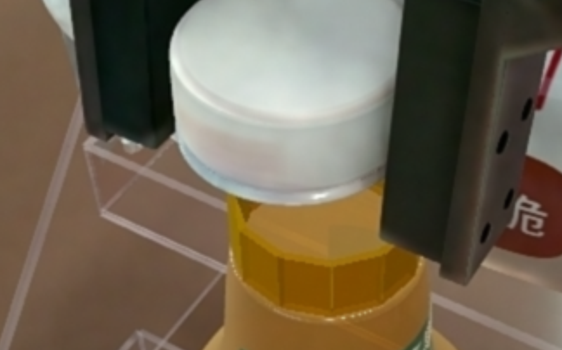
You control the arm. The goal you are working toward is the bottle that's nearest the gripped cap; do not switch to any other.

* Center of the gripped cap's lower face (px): (295, 123)
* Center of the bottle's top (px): (327, 190)
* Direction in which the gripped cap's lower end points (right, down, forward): [0.04, 0.67, 0.74]
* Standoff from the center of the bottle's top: 8.4 mm
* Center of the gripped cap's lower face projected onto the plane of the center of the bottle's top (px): (296, 160)

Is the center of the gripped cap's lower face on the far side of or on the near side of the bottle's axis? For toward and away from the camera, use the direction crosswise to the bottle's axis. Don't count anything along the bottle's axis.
Far side

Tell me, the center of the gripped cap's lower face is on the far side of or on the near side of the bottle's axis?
Far side

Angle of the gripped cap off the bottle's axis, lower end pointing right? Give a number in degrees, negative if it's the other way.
0
